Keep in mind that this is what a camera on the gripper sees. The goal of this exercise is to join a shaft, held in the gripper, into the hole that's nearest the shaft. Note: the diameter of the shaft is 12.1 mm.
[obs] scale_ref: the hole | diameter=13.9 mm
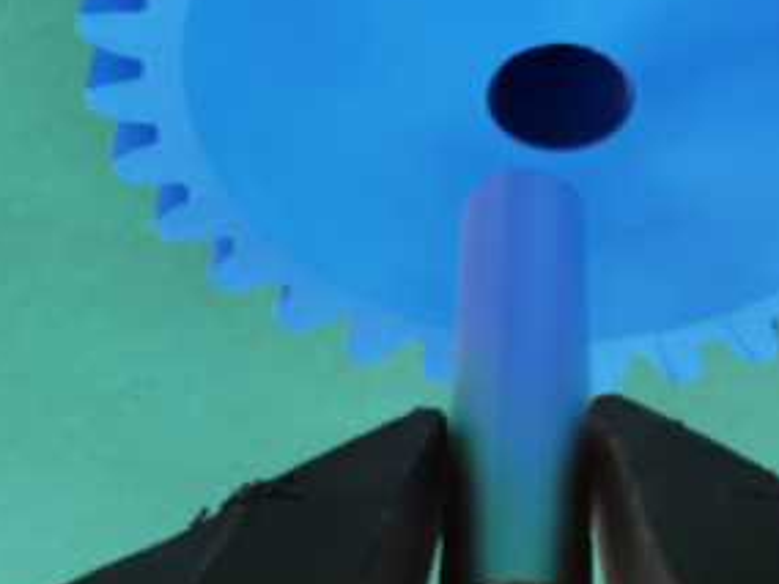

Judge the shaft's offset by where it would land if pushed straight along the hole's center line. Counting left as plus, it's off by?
3.4 mm
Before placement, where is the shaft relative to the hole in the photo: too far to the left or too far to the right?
It's too far to the left.
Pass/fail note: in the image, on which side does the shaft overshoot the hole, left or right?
Left
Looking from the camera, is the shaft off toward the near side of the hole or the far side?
Far side
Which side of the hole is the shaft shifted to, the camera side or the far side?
The far side, 1.7 mm.
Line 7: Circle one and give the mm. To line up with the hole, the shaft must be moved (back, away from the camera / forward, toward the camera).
Forward, toward the camera, 1.7 mm
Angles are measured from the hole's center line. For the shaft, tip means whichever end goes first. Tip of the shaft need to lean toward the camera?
Yes
